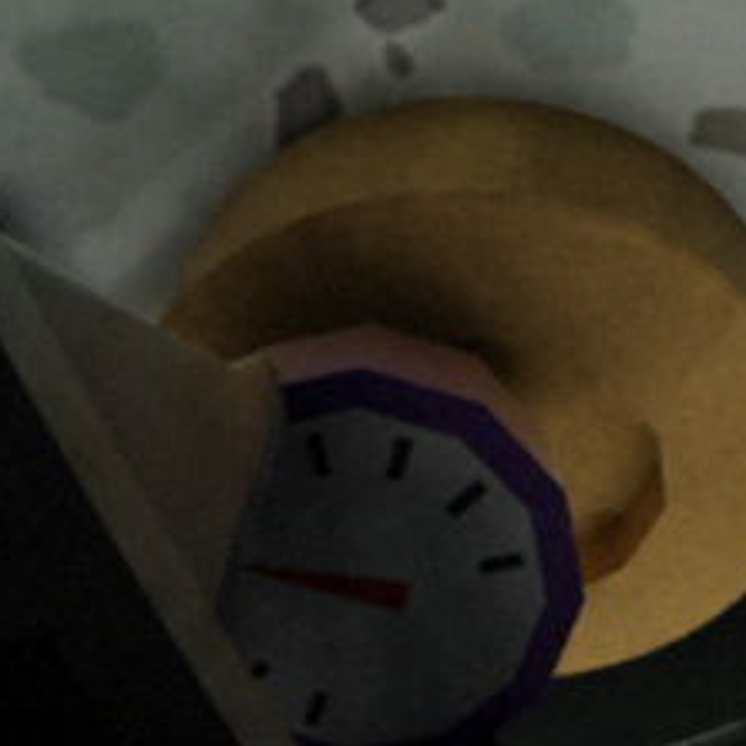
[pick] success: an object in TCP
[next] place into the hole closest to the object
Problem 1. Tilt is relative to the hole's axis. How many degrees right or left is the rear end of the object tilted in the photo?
2° right.

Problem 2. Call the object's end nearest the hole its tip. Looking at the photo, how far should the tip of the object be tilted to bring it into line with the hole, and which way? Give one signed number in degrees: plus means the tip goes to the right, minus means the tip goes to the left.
2°

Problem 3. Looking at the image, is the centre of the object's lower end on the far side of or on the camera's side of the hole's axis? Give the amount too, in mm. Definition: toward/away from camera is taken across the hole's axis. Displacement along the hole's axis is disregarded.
8 mm to the camera's side

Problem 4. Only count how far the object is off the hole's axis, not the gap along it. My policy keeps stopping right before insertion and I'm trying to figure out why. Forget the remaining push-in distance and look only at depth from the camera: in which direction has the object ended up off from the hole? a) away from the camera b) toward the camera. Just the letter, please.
b

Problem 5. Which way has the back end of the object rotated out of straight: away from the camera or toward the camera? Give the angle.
Toward the camera, 26°

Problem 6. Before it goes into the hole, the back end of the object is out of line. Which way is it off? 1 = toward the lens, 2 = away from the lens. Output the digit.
1
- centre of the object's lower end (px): [365, 517]
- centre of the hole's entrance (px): [469, 493]
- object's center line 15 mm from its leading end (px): [358, 571]
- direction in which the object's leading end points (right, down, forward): [0.06, -0.28, 0.96]
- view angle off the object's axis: 23°
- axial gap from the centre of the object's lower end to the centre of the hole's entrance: 13 mm
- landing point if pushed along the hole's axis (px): [378, 442]
